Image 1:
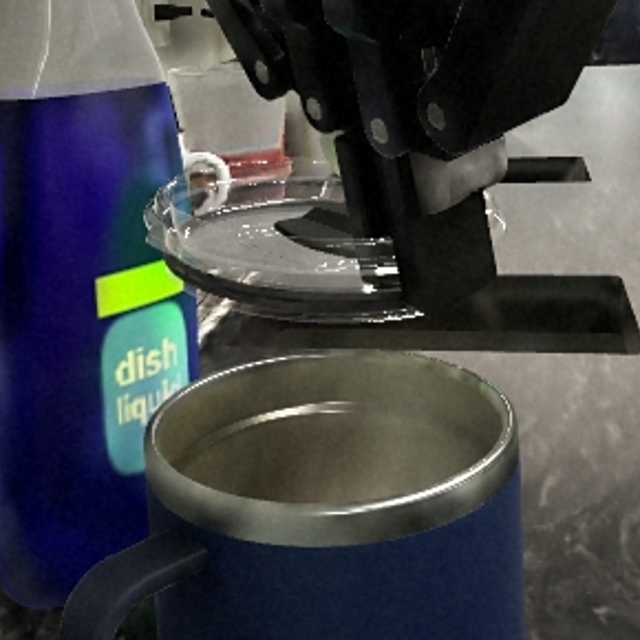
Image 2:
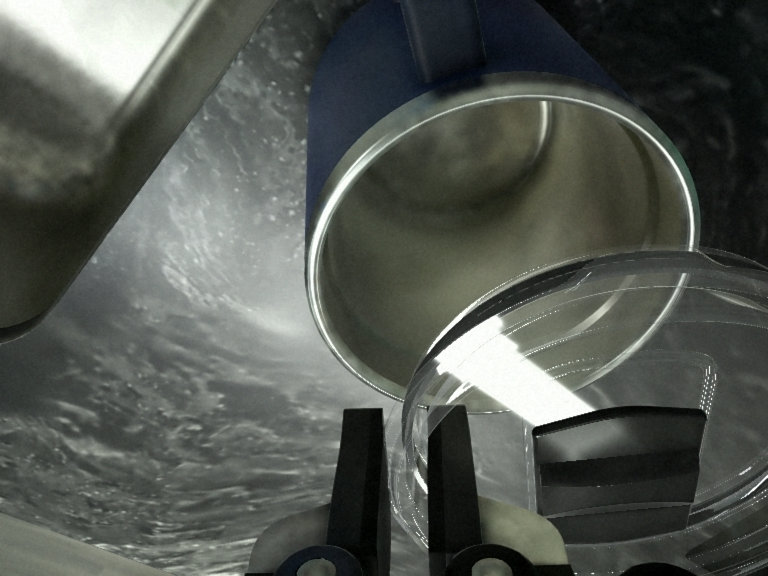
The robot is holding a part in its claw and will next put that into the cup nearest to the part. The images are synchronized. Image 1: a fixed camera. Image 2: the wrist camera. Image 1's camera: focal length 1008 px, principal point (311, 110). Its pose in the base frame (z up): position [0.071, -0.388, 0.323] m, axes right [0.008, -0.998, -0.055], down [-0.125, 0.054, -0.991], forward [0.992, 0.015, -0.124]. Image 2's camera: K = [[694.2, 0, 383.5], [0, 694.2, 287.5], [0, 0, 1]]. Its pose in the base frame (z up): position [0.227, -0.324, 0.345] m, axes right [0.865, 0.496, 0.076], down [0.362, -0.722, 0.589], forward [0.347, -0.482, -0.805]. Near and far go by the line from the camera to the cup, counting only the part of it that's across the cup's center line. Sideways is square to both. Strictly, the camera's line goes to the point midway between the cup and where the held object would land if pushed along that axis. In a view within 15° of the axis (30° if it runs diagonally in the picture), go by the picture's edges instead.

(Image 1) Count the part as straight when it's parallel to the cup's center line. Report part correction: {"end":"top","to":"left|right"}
{"end":"top","to":"left"}

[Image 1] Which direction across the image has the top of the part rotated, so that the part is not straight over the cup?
Right

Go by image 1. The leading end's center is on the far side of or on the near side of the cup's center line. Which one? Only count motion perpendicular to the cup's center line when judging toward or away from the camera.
Far side

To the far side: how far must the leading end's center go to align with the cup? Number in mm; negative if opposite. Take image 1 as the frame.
-17.4

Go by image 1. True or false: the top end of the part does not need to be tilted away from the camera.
False

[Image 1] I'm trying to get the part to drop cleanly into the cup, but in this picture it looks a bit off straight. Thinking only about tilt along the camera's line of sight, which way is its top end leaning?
Toward the camera

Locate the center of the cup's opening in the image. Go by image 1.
(329, 414)

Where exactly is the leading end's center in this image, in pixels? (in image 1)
(324, 265)

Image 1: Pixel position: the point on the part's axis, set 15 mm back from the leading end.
(325, 208)

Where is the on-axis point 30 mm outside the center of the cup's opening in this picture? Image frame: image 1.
(323, 294)

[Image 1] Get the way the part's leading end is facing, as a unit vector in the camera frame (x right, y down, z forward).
[-0.03, 0.99, 0.16]

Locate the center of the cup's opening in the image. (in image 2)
(503, 279)

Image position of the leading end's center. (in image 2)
(607, 406)

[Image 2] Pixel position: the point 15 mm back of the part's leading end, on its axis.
(628, 470)

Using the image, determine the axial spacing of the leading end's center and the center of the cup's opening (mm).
32.1 mm

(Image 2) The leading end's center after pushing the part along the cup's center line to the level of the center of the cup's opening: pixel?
(561, 307)

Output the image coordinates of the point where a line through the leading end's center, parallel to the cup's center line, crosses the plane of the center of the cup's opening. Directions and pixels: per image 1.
(330, 385)

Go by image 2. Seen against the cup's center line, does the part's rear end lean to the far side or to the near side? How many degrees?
Far side, 1°
